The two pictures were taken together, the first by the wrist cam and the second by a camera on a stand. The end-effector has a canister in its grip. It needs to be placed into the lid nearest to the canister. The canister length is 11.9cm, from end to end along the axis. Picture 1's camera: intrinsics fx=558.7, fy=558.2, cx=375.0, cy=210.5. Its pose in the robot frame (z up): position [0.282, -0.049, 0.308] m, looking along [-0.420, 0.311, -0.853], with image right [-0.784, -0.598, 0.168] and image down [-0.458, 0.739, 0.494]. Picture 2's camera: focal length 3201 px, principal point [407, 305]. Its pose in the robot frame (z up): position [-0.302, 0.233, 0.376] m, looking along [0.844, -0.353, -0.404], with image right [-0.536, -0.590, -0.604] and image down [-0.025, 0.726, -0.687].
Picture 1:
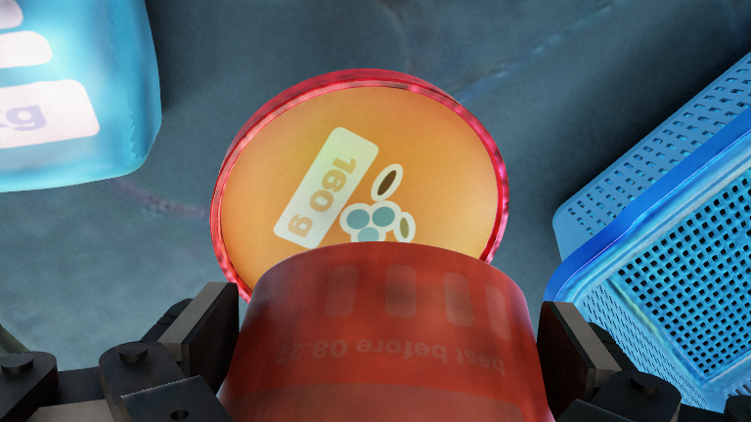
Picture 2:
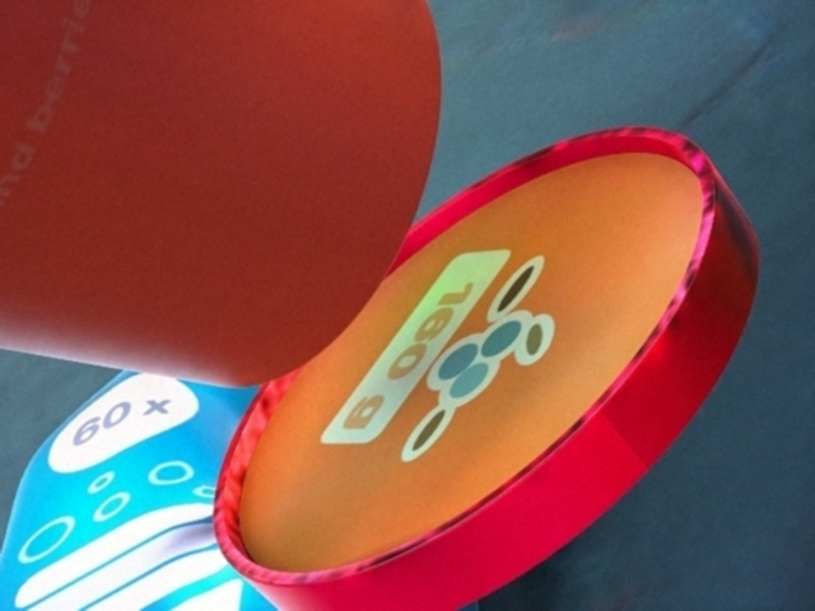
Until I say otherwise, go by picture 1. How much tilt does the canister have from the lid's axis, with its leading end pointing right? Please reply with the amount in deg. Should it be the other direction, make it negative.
17
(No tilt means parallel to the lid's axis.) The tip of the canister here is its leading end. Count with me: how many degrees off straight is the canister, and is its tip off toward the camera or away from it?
23 degrees, toward the camera.
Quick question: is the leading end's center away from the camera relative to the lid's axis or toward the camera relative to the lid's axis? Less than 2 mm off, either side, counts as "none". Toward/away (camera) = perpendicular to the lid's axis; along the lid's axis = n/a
none
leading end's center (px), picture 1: [388, 308]
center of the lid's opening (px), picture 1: [365, 226]
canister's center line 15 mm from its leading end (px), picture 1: [386, 355]
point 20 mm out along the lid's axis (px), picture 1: [374, 255]
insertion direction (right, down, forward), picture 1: [-0.17, -0.49, 0.85]
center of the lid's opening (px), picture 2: [455, 345]
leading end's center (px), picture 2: [290, 164]
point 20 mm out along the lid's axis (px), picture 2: [389, 270]
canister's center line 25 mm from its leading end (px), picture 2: [179, 121]
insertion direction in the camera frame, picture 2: [0.60, 0.69, 0.40]
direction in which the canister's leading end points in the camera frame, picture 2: [0.75, 0.27, 0.60]
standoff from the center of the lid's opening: 48.4 mm
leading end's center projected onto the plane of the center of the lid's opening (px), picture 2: [453, 349]
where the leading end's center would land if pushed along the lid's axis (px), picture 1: [364, 227]
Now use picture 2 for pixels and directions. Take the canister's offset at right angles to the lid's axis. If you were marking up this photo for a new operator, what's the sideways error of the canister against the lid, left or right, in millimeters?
Left, 0.7 mm
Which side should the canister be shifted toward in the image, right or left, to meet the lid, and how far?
Right, 0.7 mm
